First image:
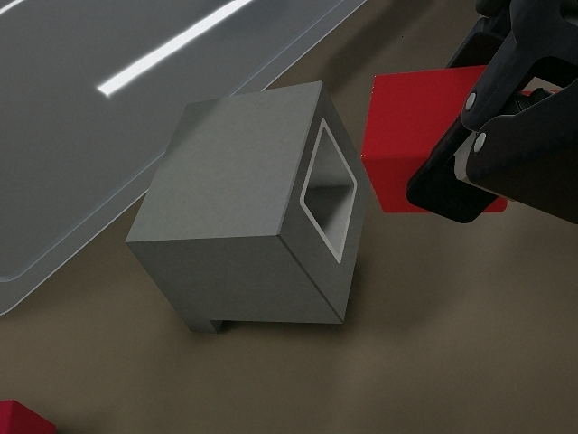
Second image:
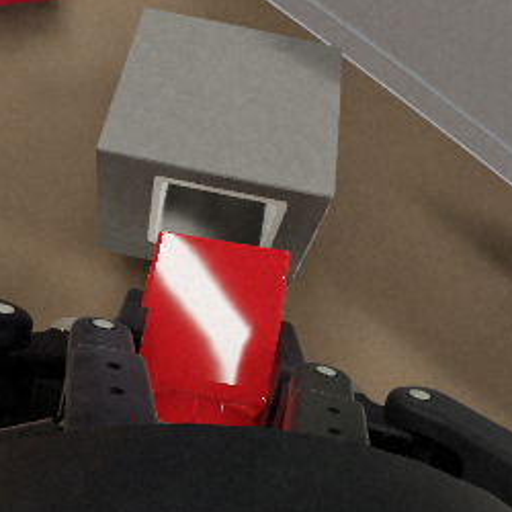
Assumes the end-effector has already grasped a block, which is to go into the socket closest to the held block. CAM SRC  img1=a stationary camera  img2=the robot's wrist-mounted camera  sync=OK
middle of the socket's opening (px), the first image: (331, 191)
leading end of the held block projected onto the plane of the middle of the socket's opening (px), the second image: (234, 196)
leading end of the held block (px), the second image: (222, 266)
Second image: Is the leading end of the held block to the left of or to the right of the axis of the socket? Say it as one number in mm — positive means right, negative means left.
4.6
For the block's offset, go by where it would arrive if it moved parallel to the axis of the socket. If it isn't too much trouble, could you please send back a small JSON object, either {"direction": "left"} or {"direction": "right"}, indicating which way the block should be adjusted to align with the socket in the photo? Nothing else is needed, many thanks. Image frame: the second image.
{"direction": "left"}
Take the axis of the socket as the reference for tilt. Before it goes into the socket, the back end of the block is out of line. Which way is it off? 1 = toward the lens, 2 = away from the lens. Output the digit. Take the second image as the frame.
2
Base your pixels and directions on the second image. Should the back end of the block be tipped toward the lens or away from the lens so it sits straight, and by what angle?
Toward the lens, 5°
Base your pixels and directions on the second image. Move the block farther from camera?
Yes
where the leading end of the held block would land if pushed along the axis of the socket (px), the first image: (316, 153)
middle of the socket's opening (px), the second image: (212, 223)
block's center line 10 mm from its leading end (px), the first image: (410, 144)
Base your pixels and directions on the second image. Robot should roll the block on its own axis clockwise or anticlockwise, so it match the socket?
clockwise
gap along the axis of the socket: 21.9 mm
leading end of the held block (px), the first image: (379, 146)
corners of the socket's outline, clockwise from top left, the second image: (162, 181), (279, 205), (257, 260), (154, 239)
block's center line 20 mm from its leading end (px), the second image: (208, 339)
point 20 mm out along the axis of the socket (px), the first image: (386, 187)
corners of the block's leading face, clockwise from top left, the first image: (374, 73), (395, 136), (383, 214), (359, 157)
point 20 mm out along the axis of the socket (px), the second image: (201, 283)
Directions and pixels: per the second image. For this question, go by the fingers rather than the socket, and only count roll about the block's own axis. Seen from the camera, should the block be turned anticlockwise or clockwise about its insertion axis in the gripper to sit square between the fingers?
Clockwise
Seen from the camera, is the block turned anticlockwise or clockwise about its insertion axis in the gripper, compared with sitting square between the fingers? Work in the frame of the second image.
Anticlockwise
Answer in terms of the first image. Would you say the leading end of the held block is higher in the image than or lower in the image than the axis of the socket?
higher
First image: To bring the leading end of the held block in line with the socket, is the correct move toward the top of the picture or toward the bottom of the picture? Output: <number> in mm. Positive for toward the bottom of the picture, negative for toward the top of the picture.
13.6
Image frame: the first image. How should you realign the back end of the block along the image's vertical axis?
Tilt it up
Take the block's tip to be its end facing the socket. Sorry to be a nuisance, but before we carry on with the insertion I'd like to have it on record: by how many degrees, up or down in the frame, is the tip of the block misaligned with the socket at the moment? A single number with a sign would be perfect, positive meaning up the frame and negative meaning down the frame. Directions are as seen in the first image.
+4°
